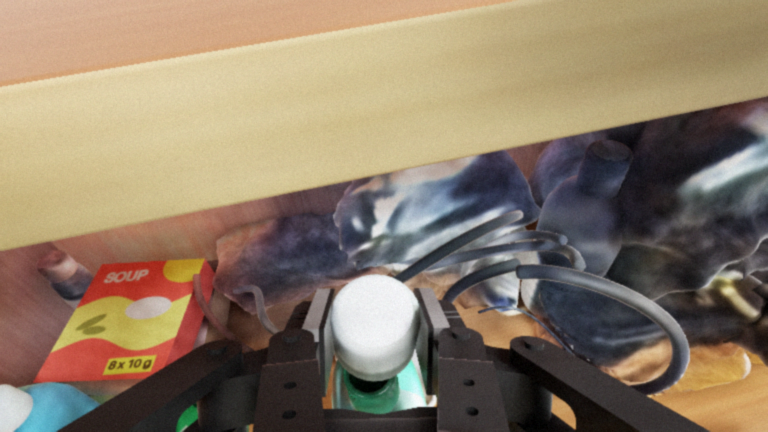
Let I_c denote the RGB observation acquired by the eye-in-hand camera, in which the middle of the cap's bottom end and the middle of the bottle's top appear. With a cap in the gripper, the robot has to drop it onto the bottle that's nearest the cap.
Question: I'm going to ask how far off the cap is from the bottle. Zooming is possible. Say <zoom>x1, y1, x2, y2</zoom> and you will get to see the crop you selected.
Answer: <zoom>280, 282, 430, 432</zoom>
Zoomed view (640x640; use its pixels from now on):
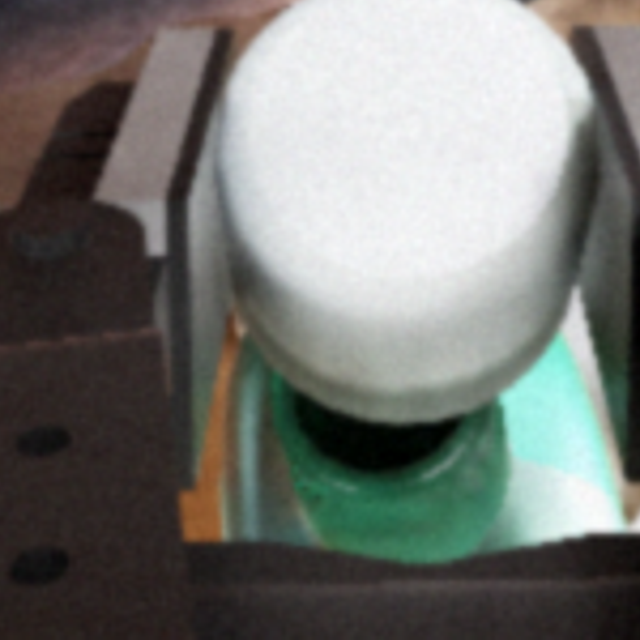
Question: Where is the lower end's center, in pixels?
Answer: [404, 244]
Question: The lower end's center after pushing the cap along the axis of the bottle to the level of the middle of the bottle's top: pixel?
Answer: [427, 357]
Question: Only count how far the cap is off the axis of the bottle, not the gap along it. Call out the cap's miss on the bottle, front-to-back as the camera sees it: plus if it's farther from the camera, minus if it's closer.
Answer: +0.9 mm
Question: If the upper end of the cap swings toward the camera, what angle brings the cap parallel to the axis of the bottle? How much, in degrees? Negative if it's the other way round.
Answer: -7
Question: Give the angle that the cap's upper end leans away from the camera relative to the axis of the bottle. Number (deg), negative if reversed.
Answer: -7
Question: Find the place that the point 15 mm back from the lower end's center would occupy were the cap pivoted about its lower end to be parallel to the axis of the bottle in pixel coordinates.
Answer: [386, 156]
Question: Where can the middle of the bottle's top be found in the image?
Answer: [381, 378]
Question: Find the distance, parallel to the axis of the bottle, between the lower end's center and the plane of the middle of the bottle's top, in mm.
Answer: 22.9 mm
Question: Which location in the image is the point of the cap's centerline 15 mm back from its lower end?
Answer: [407, 171]
